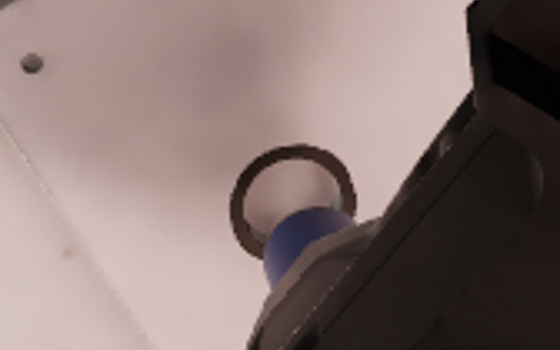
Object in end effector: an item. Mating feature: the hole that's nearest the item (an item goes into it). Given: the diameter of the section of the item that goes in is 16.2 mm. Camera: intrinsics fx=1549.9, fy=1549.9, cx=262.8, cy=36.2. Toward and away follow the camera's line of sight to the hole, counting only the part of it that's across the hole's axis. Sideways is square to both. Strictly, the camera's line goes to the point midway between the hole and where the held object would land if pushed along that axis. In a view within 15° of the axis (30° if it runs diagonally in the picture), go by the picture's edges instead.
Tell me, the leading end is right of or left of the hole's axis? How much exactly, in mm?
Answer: Left, 0.2 mm

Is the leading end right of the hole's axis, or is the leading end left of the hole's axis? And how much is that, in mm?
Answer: Left, 0.2 mm

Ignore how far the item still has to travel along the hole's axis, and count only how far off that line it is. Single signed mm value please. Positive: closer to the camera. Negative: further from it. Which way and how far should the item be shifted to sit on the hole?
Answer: -4.5

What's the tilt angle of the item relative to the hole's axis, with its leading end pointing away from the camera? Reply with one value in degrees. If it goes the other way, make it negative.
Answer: 4

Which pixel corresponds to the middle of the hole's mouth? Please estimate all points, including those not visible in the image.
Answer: (293, 207)

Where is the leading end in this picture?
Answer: (316, 257)

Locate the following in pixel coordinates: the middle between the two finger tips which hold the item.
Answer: (352, 301)

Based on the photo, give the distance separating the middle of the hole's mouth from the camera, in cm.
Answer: 26.4 cm

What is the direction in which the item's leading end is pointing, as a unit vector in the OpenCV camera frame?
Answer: [-0.12, -0.18, 0.98]

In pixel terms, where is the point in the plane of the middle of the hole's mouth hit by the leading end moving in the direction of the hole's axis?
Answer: (281, 185)

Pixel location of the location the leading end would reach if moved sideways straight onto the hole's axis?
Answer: (330, 281)
